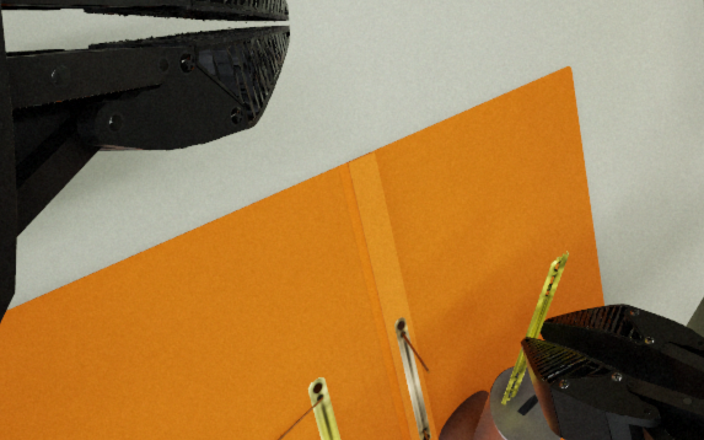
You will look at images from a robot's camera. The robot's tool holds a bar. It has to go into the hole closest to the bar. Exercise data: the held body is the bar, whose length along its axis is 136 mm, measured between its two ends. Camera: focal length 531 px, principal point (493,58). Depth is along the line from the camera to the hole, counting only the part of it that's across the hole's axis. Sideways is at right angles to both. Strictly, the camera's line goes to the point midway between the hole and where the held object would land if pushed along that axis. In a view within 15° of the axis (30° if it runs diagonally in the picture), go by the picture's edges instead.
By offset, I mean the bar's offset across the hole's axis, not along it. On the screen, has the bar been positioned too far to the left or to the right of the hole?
It has been positioned too far to the left.
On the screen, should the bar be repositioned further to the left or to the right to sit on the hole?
It should be repositioned further to the right.
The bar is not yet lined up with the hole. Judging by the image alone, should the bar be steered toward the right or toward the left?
Toward the right
